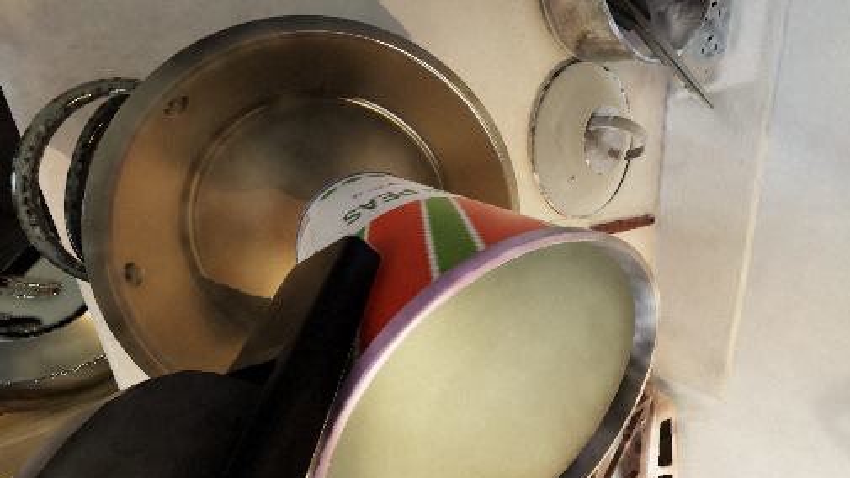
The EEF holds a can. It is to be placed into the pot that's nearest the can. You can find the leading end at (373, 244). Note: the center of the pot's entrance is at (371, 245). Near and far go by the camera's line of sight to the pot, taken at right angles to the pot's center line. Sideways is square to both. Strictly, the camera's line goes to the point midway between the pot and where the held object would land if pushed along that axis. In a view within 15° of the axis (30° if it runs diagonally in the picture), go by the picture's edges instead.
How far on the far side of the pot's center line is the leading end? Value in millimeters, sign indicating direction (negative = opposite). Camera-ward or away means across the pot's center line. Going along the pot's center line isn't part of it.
-1.5

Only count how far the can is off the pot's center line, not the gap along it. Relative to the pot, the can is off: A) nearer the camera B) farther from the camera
A

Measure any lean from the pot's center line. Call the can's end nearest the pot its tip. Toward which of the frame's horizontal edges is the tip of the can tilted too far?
Toward the top edge

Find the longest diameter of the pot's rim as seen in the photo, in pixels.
409

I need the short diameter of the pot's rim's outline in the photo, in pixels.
387

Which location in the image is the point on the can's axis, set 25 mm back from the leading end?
(387, 260)

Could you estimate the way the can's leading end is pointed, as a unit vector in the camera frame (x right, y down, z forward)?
[-0.42, -0.29, 0.86]

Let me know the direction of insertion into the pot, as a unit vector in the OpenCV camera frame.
[-0.45, -0.15, 0.88]

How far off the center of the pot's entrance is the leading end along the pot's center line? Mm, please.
Hard to tell at this size: probably 0 to 13 mm. A closer look would settle it.

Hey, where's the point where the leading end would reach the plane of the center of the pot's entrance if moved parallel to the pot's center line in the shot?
(370, 242)

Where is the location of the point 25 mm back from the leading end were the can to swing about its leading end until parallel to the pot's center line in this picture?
(389, 253)

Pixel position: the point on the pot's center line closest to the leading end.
(374, 247)

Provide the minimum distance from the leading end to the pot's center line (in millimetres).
2.1

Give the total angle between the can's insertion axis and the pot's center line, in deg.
8
